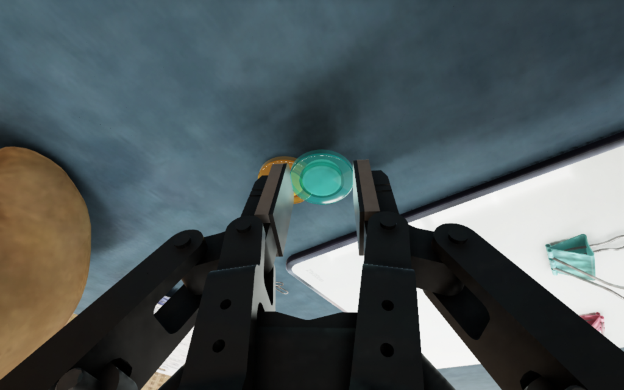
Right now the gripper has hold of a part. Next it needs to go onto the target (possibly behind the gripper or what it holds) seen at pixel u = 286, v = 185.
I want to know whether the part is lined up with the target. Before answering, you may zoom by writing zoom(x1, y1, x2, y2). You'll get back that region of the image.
zoom(220, 60, 430, 270)
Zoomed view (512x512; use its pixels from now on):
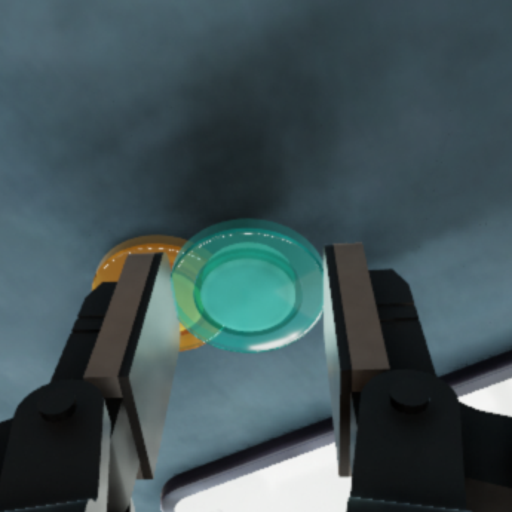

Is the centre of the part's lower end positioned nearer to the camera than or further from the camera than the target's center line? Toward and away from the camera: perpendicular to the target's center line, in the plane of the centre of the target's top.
Nearer

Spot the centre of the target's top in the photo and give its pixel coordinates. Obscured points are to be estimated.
(161,306)

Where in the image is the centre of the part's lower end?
(248,279)

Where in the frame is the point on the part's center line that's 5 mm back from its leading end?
(247,295)

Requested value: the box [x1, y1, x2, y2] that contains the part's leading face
[171, 214, 325, 335]

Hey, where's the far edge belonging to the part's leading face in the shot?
(239,334)

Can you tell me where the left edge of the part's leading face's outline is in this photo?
(171,270)

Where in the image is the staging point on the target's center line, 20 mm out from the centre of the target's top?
(149,376)

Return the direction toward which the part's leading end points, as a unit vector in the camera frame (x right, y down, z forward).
[0.05, -0.68, 0.73]

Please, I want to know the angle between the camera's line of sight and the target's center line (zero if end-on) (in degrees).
43°

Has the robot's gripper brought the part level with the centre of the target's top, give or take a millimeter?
No

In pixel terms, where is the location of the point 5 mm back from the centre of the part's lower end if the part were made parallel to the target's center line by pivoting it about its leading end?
(247,296)

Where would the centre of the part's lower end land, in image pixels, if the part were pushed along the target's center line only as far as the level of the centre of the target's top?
(248,266)
